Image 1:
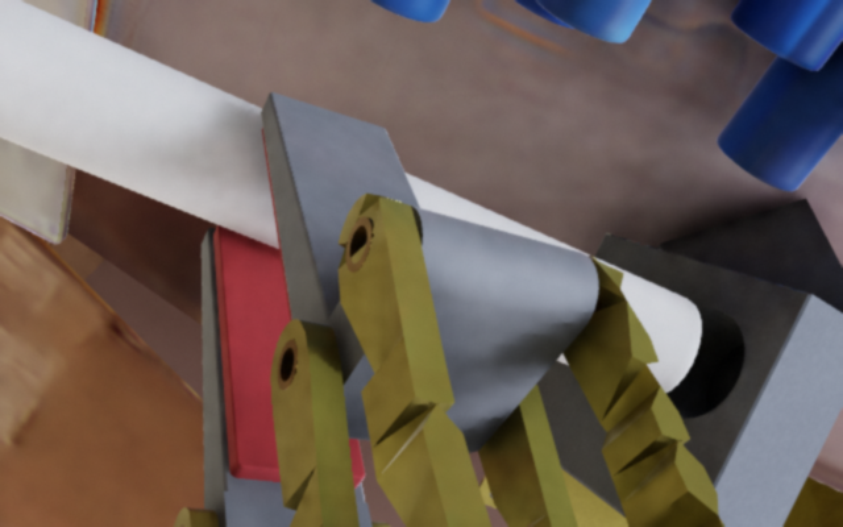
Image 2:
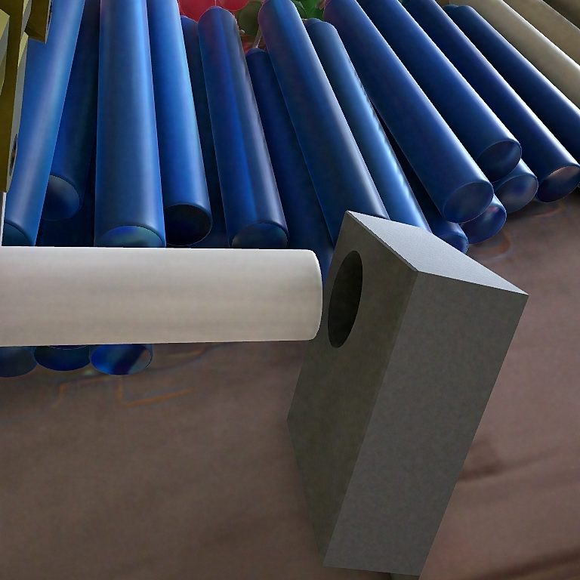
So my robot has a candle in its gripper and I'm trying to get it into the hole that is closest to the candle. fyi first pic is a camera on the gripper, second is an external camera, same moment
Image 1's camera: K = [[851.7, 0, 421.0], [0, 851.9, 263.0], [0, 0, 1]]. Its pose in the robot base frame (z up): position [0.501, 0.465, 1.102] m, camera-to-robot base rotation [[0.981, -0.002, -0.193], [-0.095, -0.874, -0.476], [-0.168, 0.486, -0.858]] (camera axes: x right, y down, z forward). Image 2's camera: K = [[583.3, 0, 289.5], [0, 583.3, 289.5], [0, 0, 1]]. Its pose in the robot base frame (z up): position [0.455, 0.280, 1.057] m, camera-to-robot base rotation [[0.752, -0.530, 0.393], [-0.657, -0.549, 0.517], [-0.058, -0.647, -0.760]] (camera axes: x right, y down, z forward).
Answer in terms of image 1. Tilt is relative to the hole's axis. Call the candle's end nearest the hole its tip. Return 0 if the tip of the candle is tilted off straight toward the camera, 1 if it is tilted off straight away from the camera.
0
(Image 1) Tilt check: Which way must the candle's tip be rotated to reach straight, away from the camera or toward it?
The tip must be rotated 11° away from the camera.
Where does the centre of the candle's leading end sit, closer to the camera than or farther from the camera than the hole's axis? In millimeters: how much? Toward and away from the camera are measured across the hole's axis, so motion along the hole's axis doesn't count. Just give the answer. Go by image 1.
Farther, 0.6 mm
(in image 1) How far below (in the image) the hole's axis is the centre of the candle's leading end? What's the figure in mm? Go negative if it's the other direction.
-0.1
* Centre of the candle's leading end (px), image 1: (667, 348)
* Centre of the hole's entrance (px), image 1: (694, 362)
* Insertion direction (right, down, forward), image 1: [0.80, 0.39, 0.45]
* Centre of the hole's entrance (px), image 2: (344, 299)
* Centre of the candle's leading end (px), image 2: (312, 294)
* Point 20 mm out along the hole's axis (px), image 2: (270, 284)
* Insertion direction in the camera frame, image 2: [0.96, 0.19, 0.20]
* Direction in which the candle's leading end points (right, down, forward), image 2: [0.98, 0.00, 0.20]
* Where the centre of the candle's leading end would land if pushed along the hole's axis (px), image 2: (343, 301)
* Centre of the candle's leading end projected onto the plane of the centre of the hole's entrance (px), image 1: (693, 361)
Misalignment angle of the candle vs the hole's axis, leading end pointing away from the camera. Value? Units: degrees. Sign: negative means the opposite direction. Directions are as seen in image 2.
0
